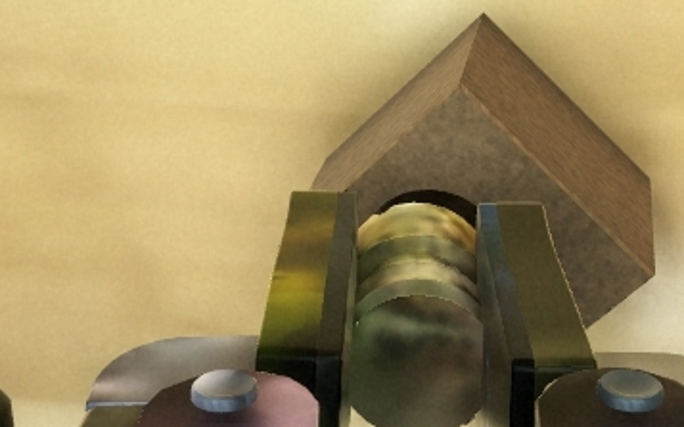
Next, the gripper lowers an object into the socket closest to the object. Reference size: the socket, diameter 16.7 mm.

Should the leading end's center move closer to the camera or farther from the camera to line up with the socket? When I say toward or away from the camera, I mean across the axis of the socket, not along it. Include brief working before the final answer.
Leading end at (415,265), socket at (432,256)
Gap along the axis ≈ 12.4 mm
Pushed straight in, it lands at (431,216)
Its miss has a component of 37.8 px closer to the camera
Scale that way ≈ 7.78 px/mm
Offset = 37.8 / 7.78 = 4.9 mm
Answer: farther

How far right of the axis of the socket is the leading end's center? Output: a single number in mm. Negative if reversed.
-1.5

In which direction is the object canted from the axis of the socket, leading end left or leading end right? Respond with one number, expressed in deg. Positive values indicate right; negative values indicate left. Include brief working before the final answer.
Leading end at (415,265)
20 mm back along its center line: (419,358)
If it were straight, that would be at (384,363)
The difference has a component of 31.9 px right
At about 10.86 px/mm, that's 31.9 / 10.86 = 2.9 mm
Its tail end leans asin(2.9 / 20) = 8° that way, so its leading end points left
Answer: -8

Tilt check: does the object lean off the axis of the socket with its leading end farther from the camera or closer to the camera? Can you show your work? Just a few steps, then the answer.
If it were straight, the object would be seen about 28° from end-on
It's seen about 25° from end-on
Its tail end leans 28 - 25 = 3° closer to the camera, so its leading end points farther from the camera
Answer: farther
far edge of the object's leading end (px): (397,328)
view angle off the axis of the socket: 27 deg
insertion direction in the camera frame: [0.15, -0.31, 0.94]
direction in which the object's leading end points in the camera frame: [-0.01, -0.28, 0.96]
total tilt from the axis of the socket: 9 deg
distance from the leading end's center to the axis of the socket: 5.1 mm
